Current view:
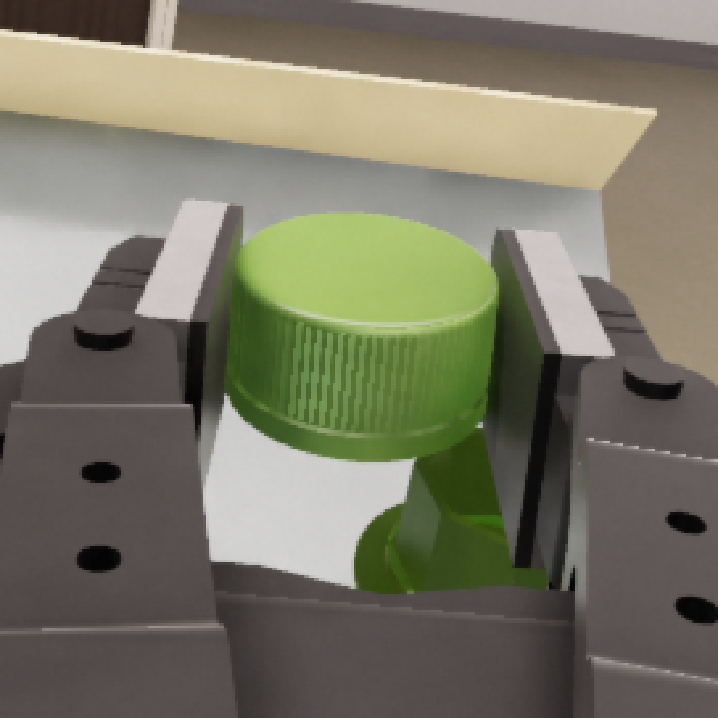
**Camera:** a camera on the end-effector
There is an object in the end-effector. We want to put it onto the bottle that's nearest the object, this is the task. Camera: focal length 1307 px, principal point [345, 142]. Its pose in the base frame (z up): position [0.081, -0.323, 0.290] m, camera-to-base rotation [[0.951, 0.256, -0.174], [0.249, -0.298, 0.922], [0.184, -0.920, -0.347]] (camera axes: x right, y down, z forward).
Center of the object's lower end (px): [355, 386]
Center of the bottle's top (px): [520, 485]
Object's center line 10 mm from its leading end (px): [363, 309]
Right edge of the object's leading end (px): [485, 410]
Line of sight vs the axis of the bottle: 57°
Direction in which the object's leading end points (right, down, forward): [-0.08, 0.93, 0.35]
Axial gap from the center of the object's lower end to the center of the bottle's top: 7.0 mm
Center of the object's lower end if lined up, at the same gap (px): [534, 434]
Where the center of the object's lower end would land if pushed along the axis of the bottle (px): [344, 437]

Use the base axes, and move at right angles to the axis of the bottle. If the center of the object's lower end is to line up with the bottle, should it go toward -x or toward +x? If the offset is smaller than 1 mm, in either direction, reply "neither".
+x

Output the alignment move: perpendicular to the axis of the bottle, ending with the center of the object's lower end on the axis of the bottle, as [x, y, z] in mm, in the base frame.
[21.0, 1.3, 0.0]

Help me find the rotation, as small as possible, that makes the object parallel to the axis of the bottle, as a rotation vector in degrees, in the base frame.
[-1, 6, 0]

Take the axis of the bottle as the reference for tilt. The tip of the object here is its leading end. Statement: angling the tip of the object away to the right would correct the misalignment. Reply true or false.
false

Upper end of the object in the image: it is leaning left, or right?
left

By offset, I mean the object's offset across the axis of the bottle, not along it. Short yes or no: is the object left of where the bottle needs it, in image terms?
Yes

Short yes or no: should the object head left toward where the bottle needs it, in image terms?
No

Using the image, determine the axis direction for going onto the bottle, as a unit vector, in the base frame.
[0.00, 0.00, -1.00]
